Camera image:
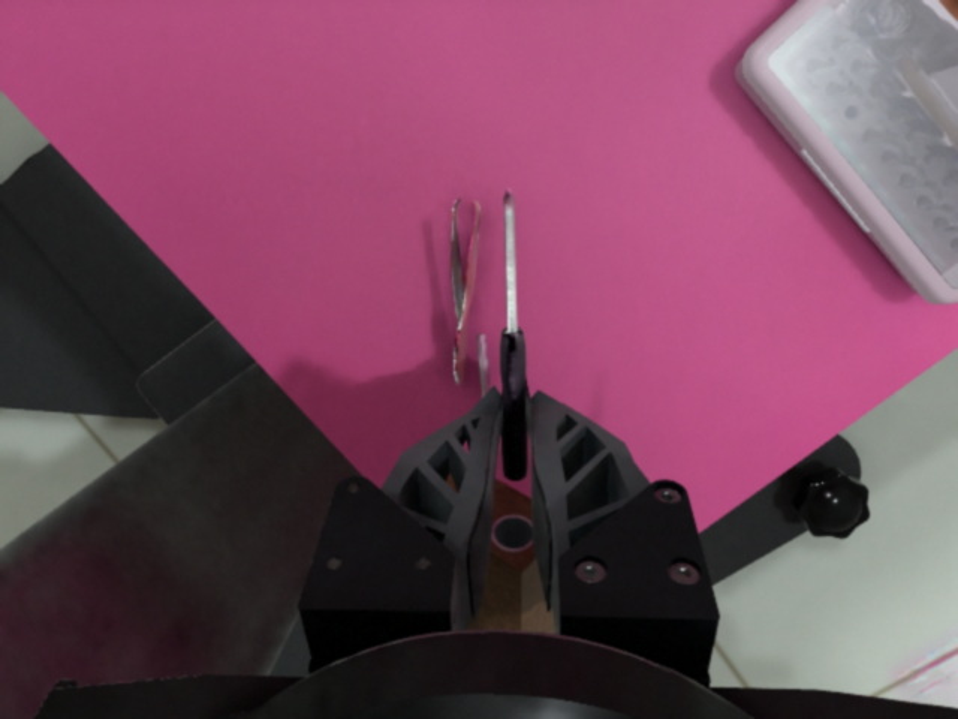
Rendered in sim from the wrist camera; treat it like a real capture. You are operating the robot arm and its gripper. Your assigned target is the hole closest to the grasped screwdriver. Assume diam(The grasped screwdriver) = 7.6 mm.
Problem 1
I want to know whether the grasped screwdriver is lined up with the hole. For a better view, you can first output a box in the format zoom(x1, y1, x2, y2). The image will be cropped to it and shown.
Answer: zoom(410, 380, 610, 580)
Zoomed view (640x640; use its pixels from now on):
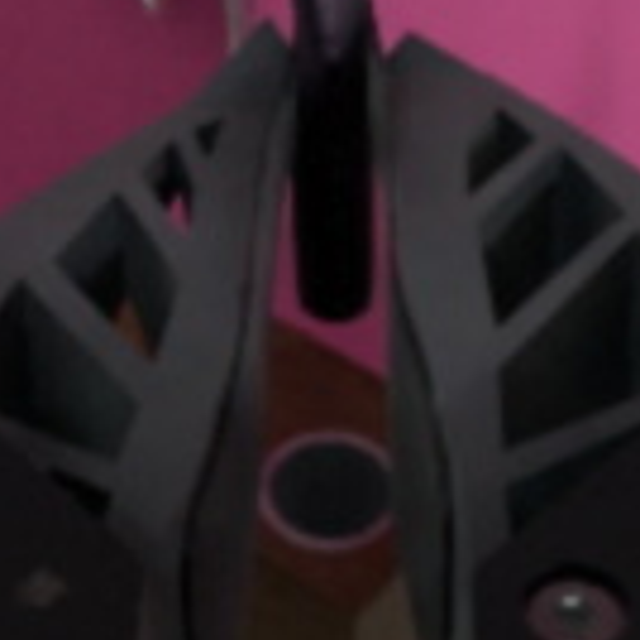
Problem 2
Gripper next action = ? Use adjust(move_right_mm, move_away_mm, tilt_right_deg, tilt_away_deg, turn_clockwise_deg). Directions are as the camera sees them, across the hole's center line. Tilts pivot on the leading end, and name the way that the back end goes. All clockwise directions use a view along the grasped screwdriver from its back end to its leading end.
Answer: adjust(-0.7, -1.6, 1, -5, 0)
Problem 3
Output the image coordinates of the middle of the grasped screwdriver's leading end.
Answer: (336, 301)
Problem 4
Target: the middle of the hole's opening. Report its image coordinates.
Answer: (330, 489)
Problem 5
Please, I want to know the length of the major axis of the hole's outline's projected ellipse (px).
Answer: 124 px
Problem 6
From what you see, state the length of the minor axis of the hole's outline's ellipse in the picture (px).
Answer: 98 px
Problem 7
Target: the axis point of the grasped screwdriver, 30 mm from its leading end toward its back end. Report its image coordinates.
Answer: (328, 20)
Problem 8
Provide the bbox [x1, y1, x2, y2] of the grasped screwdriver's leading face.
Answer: [296, 275, 376, 327]
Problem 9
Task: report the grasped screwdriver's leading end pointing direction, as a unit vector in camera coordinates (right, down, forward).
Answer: [0.05, 0.85, 0.52]
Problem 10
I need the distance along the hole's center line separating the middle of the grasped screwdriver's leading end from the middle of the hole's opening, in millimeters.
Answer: 23.2 mm
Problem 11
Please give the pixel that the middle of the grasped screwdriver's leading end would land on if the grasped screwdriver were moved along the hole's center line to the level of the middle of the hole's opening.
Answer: (337, 476)
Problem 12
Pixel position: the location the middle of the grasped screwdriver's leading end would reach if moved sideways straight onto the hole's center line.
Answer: (328, 314)
